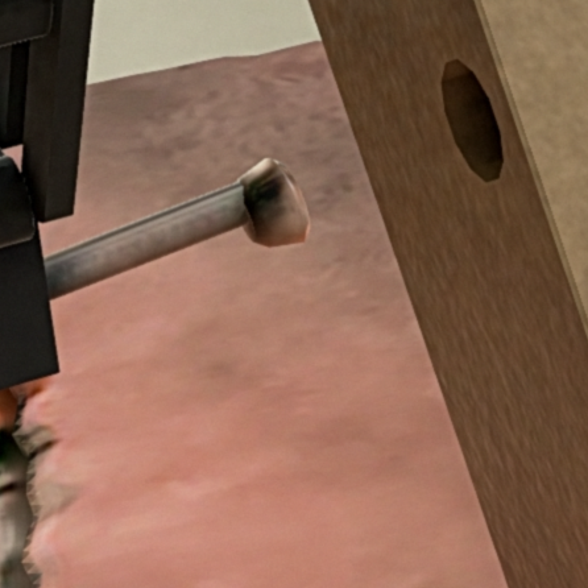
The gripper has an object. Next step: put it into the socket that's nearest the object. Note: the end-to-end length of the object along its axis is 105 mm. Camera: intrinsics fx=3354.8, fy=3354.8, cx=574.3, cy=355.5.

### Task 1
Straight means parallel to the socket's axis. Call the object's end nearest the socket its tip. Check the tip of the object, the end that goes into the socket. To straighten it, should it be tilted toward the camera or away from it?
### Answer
Away from it
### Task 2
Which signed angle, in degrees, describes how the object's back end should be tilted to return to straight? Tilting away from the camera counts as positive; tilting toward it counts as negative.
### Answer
-4°
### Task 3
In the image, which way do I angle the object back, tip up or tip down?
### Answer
Tip down
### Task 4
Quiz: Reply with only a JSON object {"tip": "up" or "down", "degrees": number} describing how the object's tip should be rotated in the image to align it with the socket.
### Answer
{"tip": "down", "degrees": 2}
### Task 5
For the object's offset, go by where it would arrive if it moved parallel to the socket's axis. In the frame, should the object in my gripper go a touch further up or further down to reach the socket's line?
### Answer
up
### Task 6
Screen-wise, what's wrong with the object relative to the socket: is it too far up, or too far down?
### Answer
It's too far down on the screen.
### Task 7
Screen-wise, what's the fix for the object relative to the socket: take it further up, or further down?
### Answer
Take it further up on the screen.
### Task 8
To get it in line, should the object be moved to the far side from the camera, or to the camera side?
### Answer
To the camera side, 7.6 mm.
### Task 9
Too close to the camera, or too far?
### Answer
Too far.
